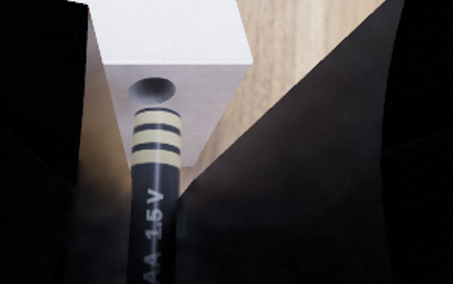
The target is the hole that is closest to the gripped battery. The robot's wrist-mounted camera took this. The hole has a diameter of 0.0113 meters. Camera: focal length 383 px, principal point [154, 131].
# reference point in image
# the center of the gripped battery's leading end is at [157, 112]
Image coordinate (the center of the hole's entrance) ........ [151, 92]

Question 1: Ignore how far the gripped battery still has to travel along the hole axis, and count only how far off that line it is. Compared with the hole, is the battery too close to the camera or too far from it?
Too close

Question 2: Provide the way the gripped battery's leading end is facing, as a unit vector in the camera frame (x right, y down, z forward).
[0.04, -0.93, 0.37]

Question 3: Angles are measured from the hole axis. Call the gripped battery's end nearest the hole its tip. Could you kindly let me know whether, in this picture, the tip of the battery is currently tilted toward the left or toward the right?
The tip is tilted toward the right.

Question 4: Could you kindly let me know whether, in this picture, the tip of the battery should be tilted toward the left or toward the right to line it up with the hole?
The tip should be tilted toward the left.

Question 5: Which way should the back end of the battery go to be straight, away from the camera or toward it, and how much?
Toward the camera, 5 degrees.

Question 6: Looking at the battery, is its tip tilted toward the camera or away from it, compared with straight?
toward

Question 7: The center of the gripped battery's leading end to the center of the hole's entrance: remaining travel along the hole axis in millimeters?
7.4 mm

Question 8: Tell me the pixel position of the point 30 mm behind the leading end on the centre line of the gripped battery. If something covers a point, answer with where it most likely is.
[151, 259]

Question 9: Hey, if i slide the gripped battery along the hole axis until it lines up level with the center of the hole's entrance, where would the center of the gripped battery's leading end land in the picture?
[154, 83]

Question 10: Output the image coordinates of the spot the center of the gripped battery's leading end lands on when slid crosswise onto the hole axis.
[155, 119]

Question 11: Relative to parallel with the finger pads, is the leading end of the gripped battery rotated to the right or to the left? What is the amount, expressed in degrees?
0°

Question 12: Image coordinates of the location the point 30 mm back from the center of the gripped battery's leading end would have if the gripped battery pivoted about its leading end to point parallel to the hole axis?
[176, 256]

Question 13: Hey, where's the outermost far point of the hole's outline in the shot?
[153, 104]
